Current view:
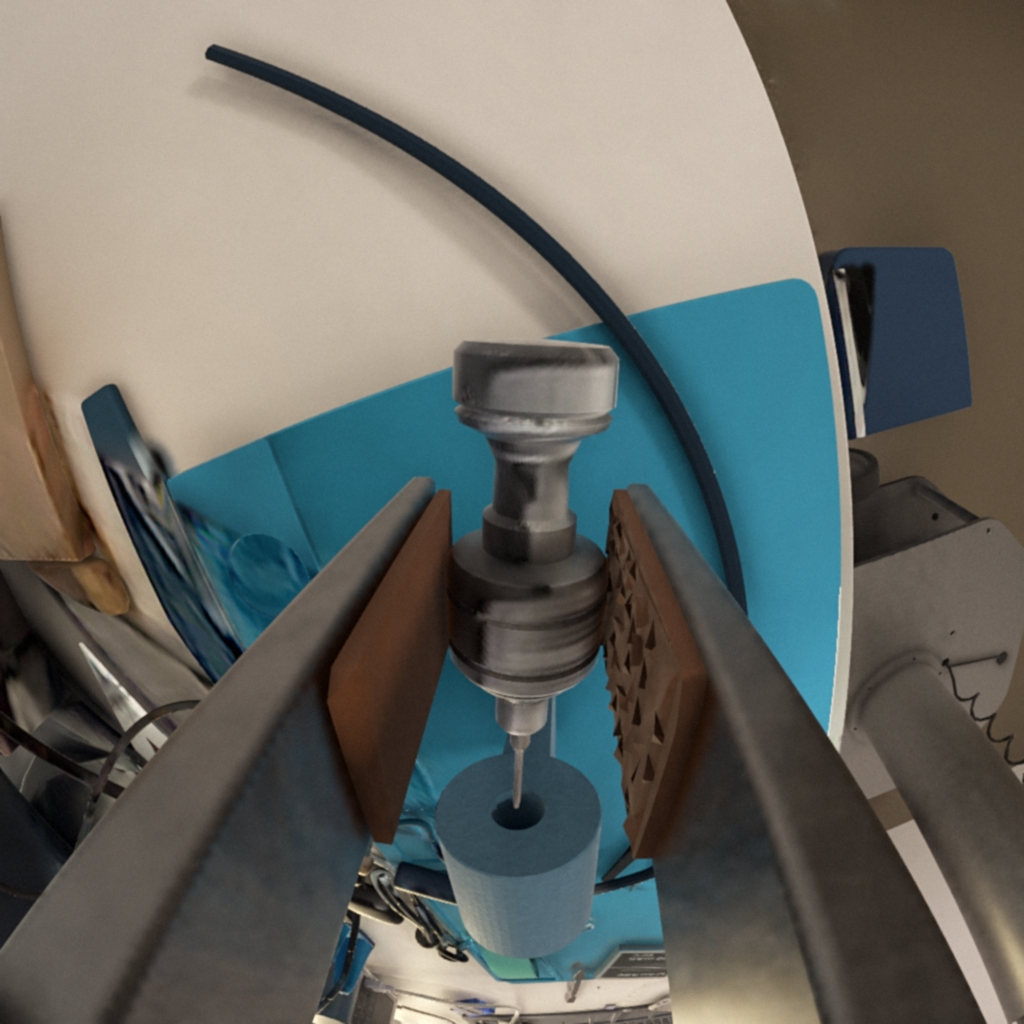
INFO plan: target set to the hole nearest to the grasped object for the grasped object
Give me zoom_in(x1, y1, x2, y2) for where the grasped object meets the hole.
zoom_in(400, 670, 650, 920)
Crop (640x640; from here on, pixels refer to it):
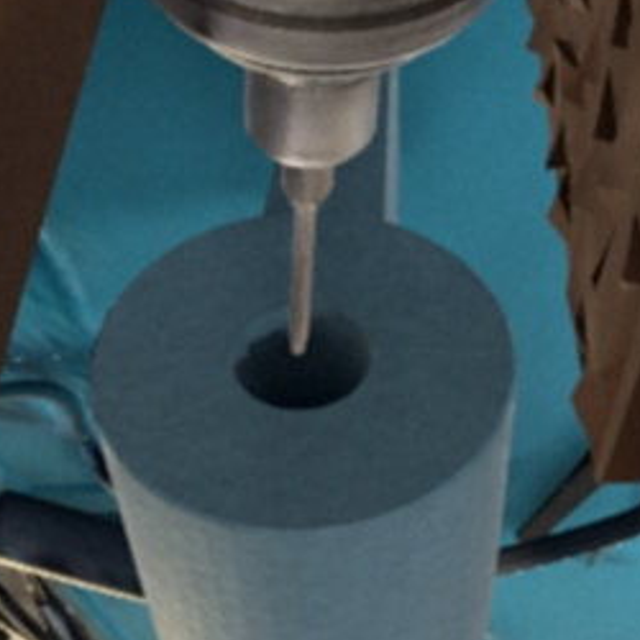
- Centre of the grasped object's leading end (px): [297, 351]
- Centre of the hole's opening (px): [301, 356]
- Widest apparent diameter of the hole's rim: 141 px
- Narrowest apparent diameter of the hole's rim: 105 px
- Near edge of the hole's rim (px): [306, 410]
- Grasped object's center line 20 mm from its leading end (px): [306, 192]
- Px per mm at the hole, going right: 11.4
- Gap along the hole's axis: 5.1 mm
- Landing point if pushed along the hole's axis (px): [300, 386]
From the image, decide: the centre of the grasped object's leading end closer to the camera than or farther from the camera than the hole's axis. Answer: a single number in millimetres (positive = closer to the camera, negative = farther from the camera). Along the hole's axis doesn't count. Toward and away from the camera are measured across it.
+3.4
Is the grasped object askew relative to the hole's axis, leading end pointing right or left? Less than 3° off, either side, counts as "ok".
Left
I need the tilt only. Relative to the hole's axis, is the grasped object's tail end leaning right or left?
Right
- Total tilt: 5°
